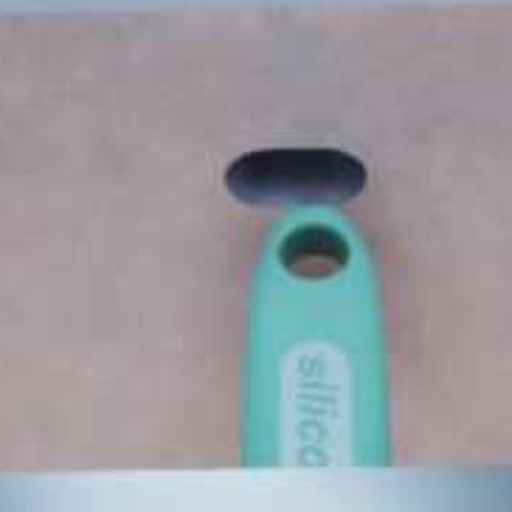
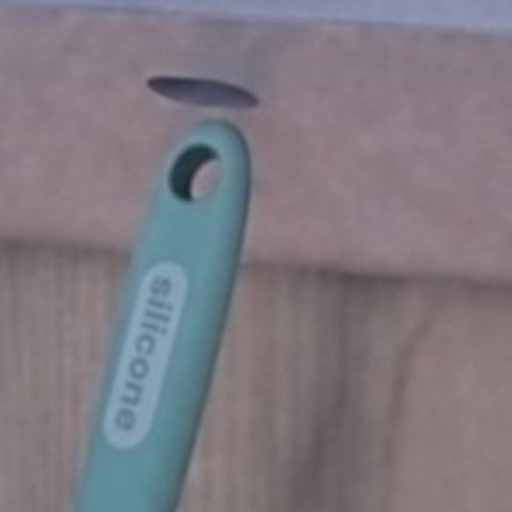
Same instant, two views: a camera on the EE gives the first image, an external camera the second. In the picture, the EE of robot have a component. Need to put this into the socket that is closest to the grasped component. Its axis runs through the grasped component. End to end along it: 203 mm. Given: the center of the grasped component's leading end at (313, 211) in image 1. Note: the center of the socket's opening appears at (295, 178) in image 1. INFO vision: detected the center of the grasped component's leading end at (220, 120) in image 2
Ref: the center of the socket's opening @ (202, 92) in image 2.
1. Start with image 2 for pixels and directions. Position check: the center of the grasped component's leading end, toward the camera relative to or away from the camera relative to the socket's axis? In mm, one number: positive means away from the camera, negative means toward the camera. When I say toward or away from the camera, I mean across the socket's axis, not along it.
1.1

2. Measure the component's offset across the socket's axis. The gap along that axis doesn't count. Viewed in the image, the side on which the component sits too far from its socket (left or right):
Right

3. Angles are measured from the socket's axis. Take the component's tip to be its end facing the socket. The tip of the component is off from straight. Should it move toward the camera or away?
away

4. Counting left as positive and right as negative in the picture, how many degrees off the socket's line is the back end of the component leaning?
-2.7°
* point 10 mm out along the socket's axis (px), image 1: (296, 243)
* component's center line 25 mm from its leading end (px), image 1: (316, 399)
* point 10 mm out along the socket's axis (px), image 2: (181, 164)
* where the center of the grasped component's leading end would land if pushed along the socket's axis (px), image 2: (225, 102)
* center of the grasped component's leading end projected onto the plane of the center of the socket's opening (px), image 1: (313, 195)

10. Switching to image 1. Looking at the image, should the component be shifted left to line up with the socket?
Yes

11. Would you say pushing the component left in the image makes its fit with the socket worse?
No
